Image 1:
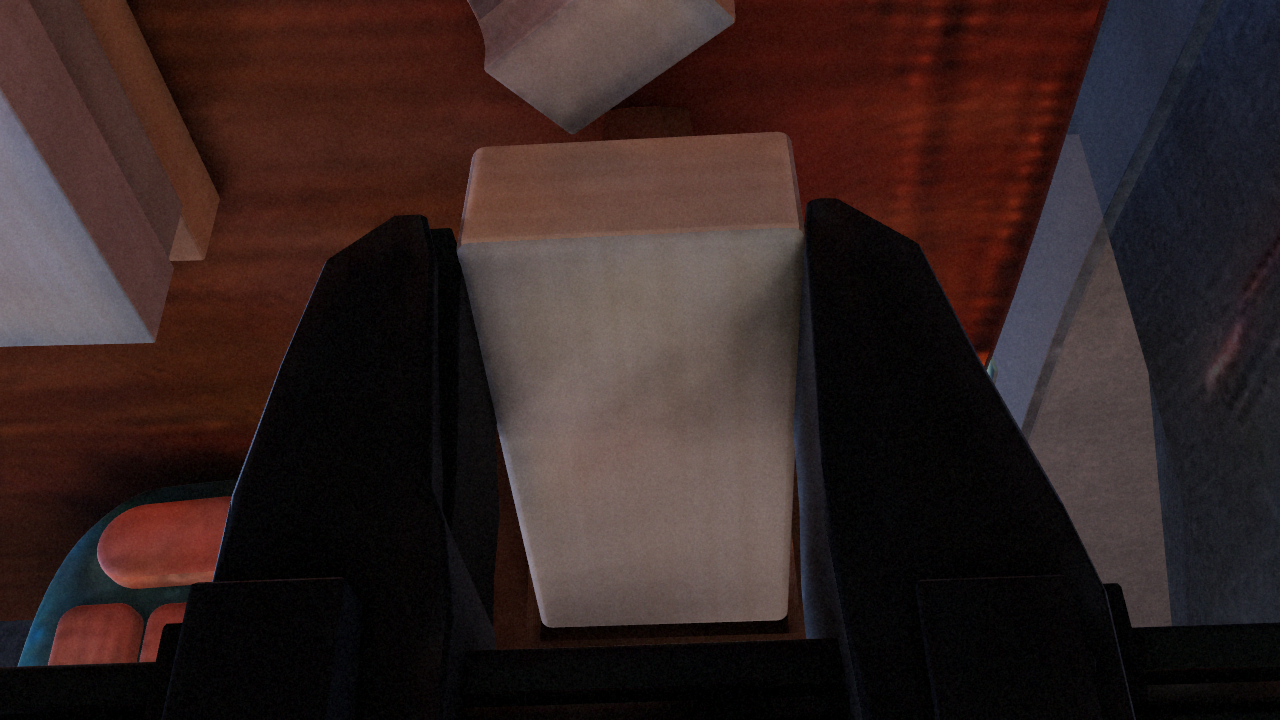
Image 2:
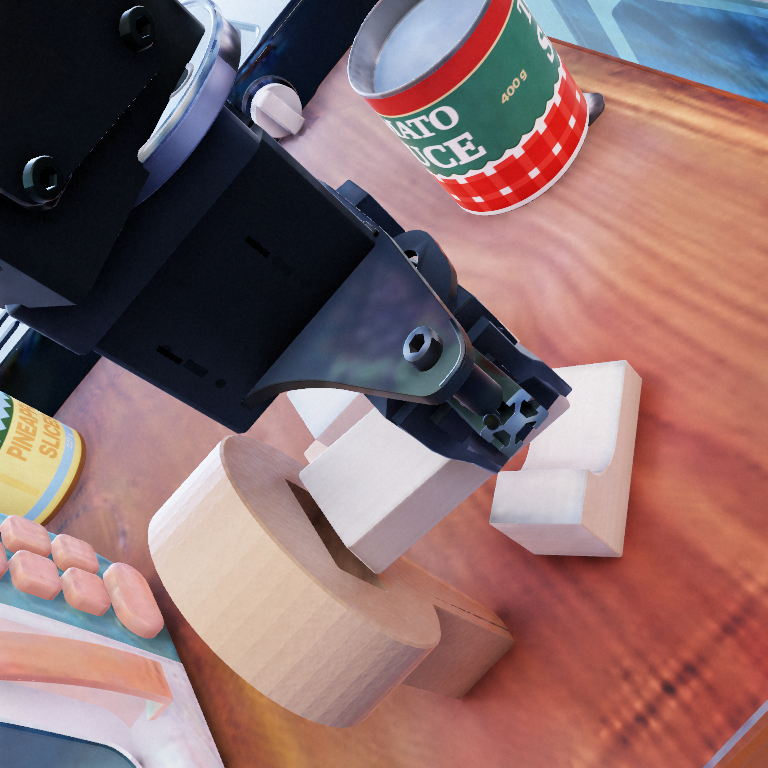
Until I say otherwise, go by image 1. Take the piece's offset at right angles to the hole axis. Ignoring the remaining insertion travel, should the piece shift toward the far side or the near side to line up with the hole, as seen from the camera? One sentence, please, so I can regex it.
It should shift toward the far side.

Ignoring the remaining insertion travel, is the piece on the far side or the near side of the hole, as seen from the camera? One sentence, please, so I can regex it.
It is on the near side.

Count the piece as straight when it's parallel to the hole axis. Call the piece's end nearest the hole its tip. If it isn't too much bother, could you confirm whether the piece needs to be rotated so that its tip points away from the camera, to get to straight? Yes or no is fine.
Yes

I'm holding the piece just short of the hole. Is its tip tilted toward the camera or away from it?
Toward the camera.
